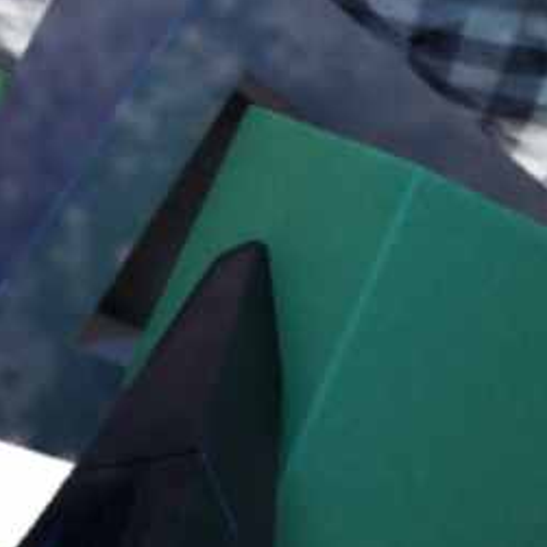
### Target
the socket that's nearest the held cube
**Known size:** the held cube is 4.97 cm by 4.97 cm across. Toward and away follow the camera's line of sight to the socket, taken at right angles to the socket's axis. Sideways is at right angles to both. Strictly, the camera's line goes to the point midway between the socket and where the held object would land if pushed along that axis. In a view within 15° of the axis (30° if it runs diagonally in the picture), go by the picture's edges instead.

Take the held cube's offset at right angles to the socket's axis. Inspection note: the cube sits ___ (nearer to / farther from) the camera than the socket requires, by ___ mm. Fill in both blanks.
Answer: Farther from, 5 mm

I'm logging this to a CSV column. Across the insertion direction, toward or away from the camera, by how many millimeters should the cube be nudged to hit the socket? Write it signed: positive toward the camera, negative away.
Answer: 5

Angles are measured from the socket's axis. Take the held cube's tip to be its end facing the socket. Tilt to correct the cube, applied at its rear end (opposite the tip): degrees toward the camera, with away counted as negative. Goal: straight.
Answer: -5°

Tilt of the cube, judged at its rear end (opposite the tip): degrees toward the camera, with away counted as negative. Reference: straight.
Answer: 5°

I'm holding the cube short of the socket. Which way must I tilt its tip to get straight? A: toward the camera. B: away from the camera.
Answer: A

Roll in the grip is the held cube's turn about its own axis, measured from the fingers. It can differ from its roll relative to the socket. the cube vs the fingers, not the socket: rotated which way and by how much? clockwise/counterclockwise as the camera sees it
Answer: counterclockwise, 6°

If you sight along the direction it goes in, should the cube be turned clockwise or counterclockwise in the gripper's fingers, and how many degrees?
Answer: Clockwise, 6 degrees

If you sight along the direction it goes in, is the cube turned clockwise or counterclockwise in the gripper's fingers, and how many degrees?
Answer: Counterclockwise, 6 degrees

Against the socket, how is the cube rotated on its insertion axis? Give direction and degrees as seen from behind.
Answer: Anticlockwise 8°
